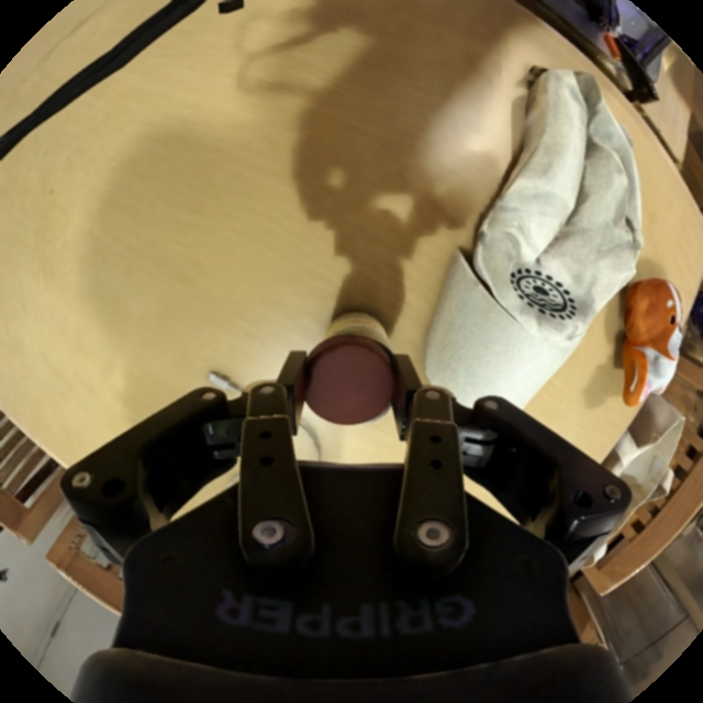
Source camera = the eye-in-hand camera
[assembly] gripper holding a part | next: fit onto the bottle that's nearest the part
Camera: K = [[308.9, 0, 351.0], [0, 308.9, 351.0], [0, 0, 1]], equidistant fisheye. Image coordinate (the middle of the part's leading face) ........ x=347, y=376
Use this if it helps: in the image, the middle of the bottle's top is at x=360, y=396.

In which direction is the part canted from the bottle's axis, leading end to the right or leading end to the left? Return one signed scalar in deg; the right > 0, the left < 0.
0

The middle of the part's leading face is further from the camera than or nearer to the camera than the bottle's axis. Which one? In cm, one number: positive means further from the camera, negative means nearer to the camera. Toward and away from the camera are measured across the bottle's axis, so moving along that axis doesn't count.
-1.6

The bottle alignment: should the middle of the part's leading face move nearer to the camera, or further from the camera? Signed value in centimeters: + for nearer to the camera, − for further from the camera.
-1.6
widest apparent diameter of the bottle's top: 68 px
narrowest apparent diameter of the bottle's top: 60 px
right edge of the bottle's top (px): x=395, y=393
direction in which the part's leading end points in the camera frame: [-0.02, -0.41, 0.91]
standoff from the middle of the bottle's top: 1.0 cm
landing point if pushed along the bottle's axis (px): x=347, y=367
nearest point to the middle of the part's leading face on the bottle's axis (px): x=361, y=406
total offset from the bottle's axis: 1.7 cm
